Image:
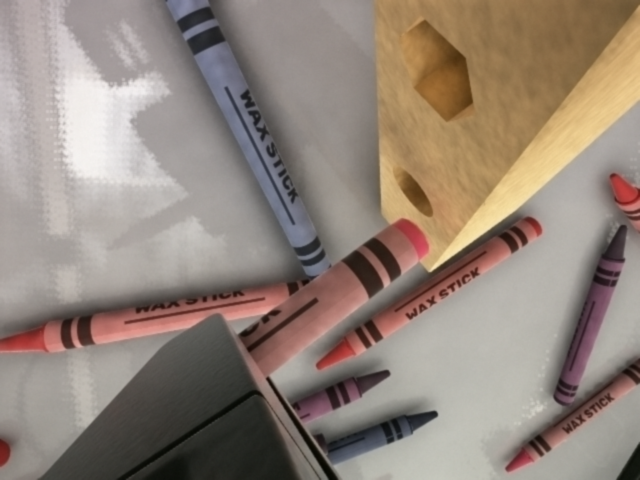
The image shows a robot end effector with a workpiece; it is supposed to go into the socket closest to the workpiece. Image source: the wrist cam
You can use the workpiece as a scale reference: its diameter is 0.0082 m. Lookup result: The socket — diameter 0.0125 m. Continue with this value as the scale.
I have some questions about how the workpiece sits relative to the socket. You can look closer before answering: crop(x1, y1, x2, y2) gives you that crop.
crop(250, 70, 550, 370)
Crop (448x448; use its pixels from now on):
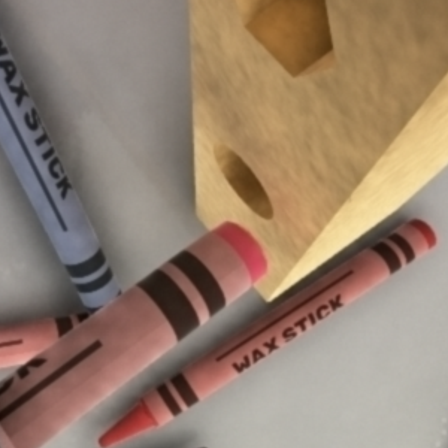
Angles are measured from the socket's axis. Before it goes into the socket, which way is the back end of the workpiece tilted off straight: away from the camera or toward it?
The back end is tilted 11° toward the camera.
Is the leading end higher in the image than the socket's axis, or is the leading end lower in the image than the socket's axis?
Lower
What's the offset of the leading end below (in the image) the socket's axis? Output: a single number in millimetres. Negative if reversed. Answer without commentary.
6.9
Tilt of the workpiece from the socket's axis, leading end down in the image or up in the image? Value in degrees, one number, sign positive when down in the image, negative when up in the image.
0
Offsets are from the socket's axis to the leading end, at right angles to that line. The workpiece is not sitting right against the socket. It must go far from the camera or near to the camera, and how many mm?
Far from the camera, by 6.7 mm.
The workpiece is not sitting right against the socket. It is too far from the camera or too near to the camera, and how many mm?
Too near to the camera, by 6.7 mm.
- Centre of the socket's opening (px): (242,181)
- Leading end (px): (246,246)
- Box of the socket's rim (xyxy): [212, 142, 273, 219]
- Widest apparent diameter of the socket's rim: 95 px
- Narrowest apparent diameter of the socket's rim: 26 px
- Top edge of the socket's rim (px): (213,144)
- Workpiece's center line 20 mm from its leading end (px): (111,345)
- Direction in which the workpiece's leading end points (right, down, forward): [0.81, -0.56, 0.18]
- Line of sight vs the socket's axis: 75°
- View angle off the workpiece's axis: 67°
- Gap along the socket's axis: 6.2 mm
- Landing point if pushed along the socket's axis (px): (288,216)
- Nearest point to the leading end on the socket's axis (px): (204,208)
